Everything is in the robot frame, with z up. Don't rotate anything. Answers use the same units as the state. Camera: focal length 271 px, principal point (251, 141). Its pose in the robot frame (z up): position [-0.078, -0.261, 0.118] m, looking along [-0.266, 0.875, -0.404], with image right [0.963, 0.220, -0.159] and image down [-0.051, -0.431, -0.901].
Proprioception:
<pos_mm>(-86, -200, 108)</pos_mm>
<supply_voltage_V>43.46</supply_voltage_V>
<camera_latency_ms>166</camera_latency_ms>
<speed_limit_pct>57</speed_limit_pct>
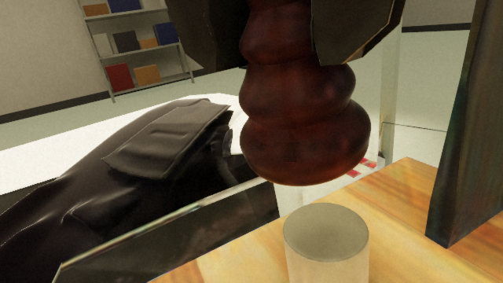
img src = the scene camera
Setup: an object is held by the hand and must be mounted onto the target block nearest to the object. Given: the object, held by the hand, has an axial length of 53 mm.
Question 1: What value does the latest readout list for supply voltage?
43.46 V

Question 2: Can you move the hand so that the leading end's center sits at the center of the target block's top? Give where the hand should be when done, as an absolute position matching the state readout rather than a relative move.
(-83, -194, 76)
